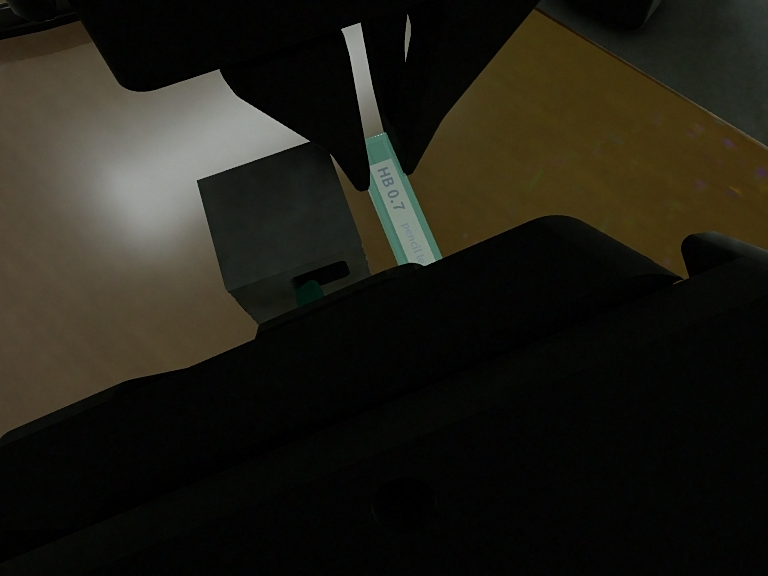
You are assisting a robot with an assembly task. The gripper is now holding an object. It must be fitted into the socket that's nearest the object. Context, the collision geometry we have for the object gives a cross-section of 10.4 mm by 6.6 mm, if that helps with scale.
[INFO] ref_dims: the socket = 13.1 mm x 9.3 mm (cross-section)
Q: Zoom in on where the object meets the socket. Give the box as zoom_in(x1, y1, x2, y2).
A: zoom_in(230, 190, 380, 340)
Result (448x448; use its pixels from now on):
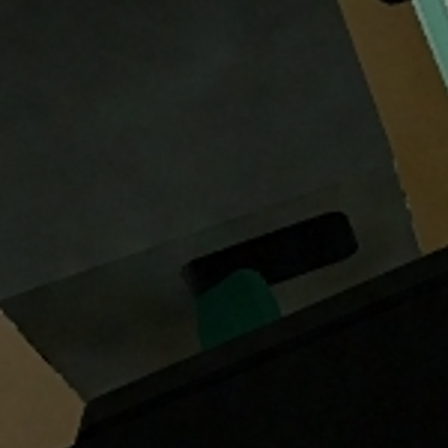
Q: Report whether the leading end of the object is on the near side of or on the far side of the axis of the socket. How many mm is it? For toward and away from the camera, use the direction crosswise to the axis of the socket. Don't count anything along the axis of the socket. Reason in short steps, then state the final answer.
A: Leading end at x=227, y=286, socket at x=271, y=259
Gap along the axis ≈ 0.3 mm
Pushed straight in, it lands at x=225, y=282
Its miss has a component of 7.9 px to the far side
Scale that way ≈ 5.38 px/mm
Offset = 7.9 / 5.38 = 1.5 mm
Final answer: 1.5 mm to the far side
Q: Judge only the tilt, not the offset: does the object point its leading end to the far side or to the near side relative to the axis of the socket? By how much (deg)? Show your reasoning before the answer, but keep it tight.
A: Leading end at x=227, y=286
10 mm back along its center line: x=264, y=403
If it were straight, that would be at x=264, y=404
The difference has a component of 0.6 px to the near side
At about 4.67 px/mm, that's 0.6 / 4.67 = 0.1 mm
Its tail end leans asin(0.1 / 10) = 1° that way, so its leading end points to the far side
Final answer: 1° to the far side
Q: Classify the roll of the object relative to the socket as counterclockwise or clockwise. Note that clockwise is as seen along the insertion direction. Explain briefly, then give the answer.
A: Across its leading end, its midline runs from x=200, y=304 to x=253, y=267
Matched to the socket, that would run from x=190, y=298 to x=263, y=273
So it's rolled about 32° counterclockwise
Final answer: Counterclockwise
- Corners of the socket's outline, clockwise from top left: x=174, y=266, x=343, y=206, x=361, y=253, x=202, y=309
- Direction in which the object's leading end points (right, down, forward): [-0.32, -0.87, 0.38]
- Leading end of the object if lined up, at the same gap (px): x=272, y=263
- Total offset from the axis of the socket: 4.0 mm
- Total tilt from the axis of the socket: 1°
